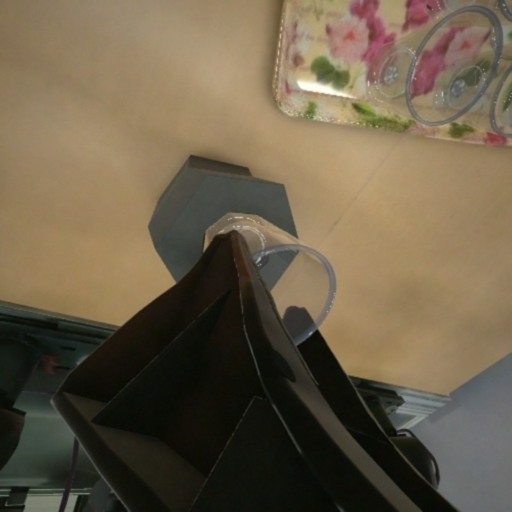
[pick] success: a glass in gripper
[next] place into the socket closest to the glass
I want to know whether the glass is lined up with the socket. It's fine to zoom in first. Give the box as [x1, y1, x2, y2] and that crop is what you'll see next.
[150, 120, 330, 300]
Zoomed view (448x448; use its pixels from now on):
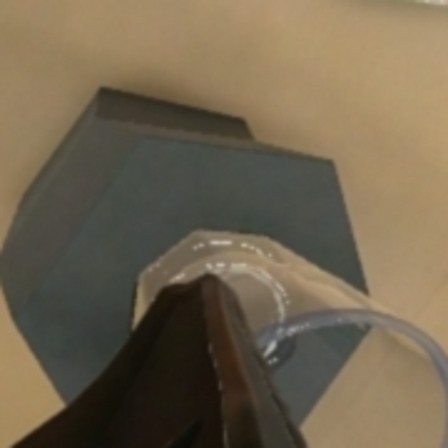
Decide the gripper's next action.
Tilt the glass's back end 6.7° right and 4.5° up in the image, pivoting on its leading end. Move the glass 4.3 mm right and 7.4 mm down in the image. Then push it straight in.
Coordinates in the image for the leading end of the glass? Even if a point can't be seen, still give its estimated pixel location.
(216, 308)
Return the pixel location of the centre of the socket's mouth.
(221, 322)
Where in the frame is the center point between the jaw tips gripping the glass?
(333, 390)
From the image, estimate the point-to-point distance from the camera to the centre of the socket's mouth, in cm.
19.0 cm
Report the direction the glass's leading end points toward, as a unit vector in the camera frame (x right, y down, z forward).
[-0.33, -0.45, 0.83]
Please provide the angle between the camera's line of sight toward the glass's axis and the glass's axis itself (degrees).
29.2°
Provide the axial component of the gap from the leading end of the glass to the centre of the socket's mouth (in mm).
7.2 mm
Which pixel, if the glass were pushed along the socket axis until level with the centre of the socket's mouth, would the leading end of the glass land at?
(206, 300)
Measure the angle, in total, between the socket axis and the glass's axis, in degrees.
8.1°
